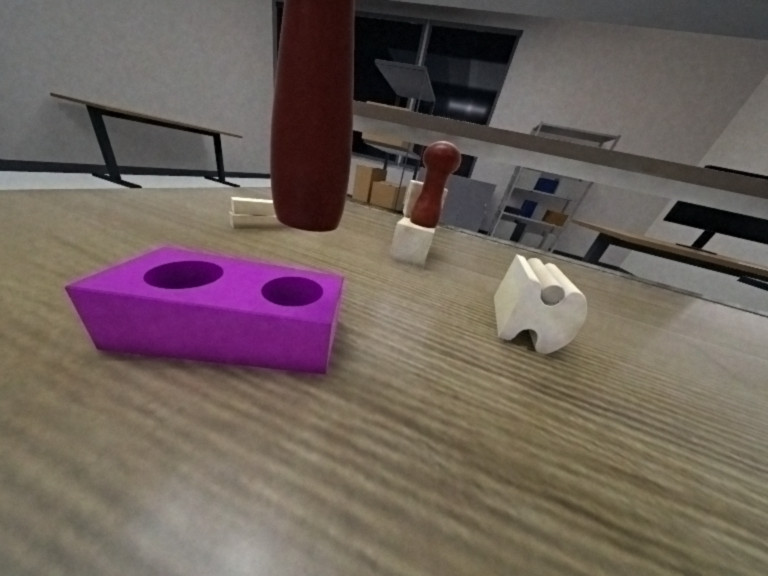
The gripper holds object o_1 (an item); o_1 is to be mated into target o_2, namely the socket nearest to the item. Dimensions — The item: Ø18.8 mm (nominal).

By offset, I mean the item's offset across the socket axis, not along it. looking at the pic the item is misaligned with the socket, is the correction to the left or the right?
to the left
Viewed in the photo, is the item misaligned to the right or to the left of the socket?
Right
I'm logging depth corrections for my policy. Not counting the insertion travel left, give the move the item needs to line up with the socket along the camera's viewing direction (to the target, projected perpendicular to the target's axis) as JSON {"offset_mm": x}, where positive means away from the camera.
{"offset_mm": 3.8}
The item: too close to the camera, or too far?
Too close
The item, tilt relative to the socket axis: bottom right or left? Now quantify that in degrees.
Left, 1 degree
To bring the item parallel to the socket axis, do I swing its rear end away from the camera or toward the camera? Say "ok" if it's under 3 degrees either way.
ok
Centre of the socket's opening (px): (293, 289)
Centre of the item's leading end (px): (308, 222)
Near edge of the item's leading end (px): (309, 232)
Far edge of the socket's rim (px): (294, 276)
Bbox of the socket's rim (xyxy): [261, 276, 323, 306]
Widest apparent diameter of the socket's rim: 62 px
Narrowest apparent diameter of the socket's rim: 30 px
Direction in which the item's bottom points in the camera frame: [-0.22, 0.85, 0.48]
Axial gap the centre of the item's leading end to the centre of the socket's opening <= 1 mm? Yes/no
No
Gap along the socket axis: 24.5 mm
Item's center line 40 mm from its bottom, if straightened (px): (318, 22)
